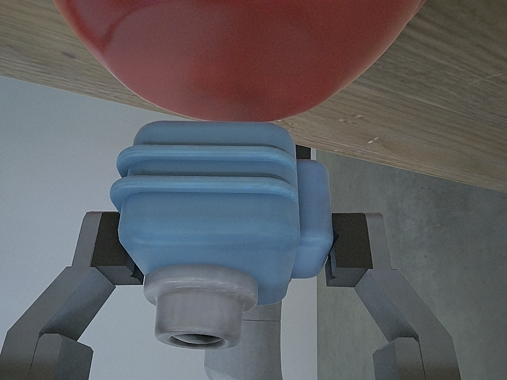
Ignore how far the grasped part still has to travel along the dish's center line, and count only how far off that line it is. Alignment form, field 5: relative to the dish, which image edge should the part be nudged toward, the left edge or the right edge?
Left edge
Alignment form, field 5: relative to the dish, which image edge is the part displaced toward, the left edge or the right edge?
Right edge
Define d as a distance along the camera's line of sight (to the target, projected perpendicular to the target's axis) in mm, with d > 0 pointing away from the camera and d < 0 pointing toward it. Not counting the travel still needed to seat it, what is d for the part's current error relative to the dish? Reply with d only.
-8
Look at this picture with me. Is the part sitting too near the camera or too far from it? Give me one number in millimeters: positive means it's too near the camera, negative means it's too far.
+8 mm
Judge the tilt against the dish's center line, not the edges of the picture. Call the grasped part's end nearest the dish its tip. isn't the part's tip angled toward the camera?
no
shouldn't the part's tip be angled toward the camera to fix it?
yes
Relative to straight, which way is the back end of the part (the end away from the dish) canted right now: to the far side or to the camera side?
Camera side
